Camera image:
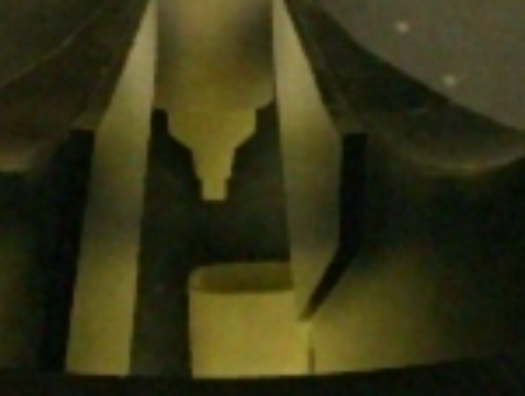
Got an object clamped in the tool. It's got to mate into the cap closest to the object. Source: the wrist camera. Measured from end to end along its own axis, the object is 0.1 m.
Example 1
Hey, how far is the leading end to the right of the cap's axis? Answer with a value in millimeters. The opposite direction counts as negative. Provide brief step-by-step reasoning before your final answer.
Leading end at (213, 197), cap at (249, 277)
Gap along the axis ≈ 15.3 mm
Pushed straight in, it lands at (215, 266)
Its miss has a component of 33.2 px to the left
Scale that way ≈ 5.06 px/mm
Offset = 33.2 / 5.06 = 6.6 mm
Answer: -6.6

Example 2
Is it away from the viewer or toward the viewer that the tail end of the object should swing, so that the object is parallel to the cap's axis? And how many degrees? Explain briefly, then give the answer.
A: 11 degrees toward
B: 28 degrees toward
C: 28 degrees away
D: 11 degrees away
If it were straight, the object would be seen about 70° from end-on
It's seen about 59° from end-on
Its tail end leans 70 - 59 = 11° toward the viewer, so its leading end points away from the viewer
Answer: D

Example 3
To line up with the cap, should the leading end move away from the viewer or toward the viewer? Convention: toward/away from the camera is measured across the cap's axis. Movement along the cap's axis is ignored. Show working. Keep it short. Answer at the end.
Leading end at (213, 197), cap at (249, 277)
Gap along the axis ≈ 15.3 mm
Pushed straight in, it lands at (215, 266)
Its miss has a component of 12.6 px away from the viewer
Scale that way ≈ 2.0 px/mm
Offset = 12.6 / 2.0 = 6.3 mm
Answer: toward

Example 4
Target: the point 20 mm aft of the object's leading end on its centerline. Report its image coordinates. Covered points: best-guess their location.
(211, 109)

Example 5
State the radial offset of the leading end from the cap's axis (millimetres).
9.1
